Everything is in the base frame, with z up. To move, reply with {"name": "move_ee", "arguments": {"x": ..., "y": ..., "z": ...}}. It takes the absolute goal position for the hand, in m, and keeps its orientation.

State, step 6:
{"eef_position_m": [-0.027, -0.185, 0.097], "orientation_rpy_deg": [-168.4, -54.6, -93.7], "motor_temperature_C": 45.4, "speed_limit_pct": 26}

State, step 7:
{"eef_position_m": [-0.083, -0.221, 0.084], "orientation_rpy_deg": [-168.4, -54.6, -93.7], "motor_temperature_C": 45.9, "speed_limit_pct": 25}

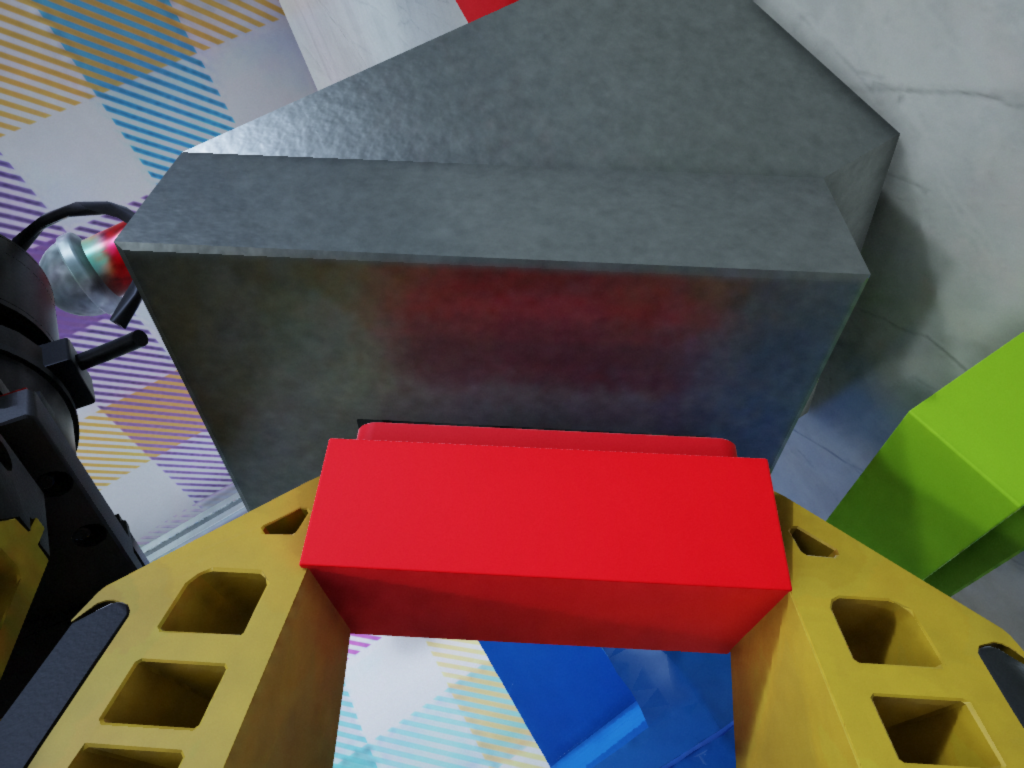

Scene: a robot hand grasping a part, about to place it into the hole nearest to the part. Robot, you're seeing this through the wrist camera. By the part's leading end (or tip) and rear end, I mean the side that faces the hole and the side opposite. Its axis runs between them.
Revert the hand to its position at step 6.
{"name": "move_ee", "arguments": {"x": -0.027, "y": -0.185, "z": 0.097}}
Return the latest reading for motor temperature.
45.9 C
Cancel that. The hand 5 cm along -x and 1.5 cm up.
{"name": "move_ee", "arguments": {"x": -0.133, "y": -0.221, "z": 0.099}}
